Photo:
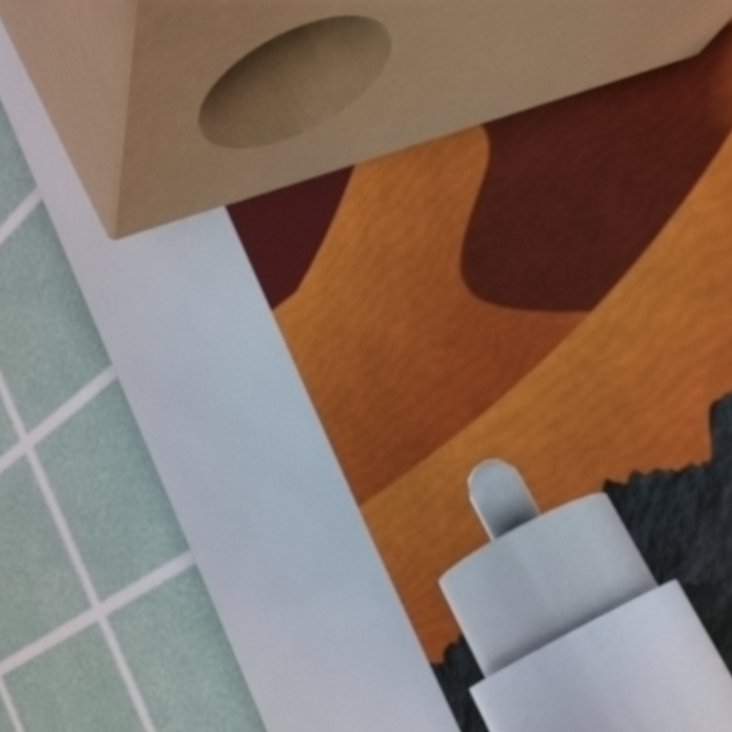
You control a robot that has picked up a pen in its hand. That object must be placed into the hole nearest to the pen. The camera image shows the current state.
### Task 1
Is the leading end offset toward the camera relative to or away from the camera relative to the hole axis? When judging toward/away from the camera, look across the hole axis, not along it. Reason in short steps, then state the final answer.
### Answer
Leading end at [482, 462], hole at [297, 86]
Gap along the axis ≈ 32.5 mm
Pushed straight in, it lands at [279, 83]
Its miss has a component of 11.3 px toward the camera
Scale that way ≈ 6.07 px/mm
Offset = 11.3 / 6.07 = 1.9 mm
=> toward

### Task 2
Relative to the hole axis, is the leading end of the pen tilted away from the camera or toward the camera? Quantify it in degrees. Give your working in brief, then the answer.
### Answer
If it were straight, the pen would be seen about 87° from end-on
It's seen about 78° from end-on
Its back end leans 87 - 78 = 9° toward the camera, so its leading end points away from the camera
=> 9° away

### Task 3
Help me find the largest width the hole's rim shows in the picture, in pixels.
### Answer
213

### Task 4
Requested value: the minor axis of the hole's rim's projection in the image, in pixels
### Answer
98

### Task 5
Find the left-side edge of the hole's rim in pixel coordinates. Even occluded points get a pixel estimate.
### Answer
[203, 136]

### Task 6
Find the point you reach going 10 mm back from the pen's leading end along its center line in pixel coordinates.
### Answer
[550, 590]

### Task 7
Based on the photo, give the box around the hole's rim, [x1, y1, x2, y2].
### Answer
[198, 15, 391, 148]

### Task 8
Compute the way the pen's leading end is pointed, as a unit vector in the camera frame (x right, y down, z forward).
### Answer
[-0.45, -0.84, 0.30]

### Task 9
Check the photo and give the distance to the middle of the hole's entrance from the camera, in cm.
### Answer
8.3 cm

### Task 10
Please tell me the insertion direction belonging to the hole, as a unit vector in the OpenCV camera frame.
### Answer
[-0.47, -0.87, 0.15]

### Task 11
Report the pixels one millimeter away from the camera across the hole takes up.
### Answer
5.9

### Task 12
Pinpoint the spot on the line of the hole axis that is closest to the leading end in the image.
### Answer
[496, 456]

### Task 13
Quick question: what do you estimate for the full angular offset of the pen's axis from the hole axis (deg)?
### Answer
9
